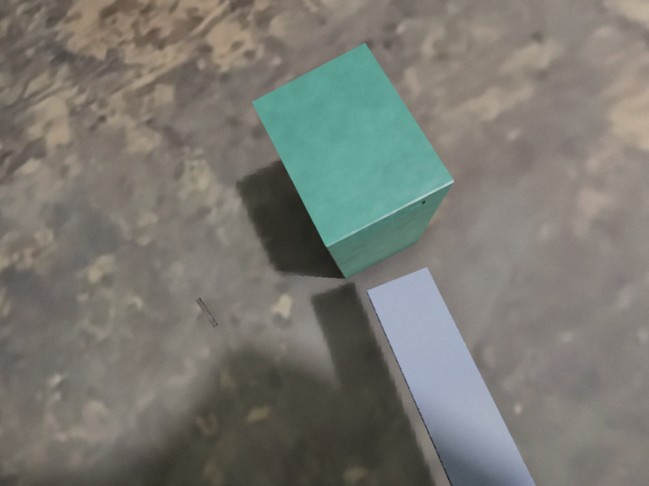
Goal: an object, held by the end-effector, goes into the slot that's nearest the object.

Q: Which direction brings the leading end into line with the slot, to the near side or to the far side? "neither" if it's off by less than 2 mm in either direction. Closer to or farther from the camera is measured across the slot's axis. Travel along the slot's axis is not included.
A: Near side
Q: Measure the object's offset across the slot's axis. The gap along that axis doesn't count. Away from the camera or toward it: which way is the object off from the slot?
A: away
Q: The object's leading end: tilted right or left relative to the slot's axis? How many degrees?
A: 4° right
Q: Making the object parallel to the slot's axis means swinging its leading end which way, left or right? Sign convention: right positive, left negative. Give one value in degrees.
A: -4
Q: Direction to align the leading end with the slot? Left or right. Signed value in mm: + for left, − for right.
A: -6.4
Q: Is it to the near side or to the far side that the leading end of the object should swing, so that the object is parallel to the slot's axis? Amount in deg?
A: 3° to the near side
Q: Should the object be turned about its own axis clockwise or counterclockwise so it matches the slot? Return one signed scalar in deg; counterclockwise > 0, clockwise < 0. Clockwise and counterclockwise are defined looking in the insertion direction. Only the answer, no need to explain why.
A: 13
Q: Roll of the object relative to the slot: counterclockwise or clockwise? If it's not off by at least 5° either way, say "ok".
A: Clockwise
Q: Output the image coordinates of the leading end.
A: (396, 278)
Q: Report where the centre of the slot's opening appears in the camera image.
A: (389, 219)
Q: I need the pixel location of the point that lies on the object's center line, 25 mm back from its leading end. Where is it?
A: (436, 362)
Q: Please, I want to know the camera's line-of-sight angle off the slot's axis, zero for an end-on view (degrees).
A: 78
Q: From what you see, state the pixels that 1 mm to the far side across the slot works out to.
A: 0.8
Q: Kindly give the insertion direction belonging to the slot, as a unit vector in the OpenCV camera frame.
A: [-0.44, -0.86, 0.24]
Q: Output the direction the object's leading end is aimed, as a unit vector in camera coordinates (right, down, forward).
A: [-0.37, -0.89, 0.28]
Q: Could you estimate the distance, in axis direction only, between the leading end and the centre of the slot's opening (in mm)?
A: 14.5
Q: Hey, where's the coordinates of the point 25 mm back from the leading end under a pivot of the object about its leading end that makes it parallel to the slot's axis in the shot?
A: (441, 359)
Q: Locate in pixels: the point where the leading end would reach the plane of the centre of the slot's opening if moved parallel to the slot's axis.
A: (373, 236)
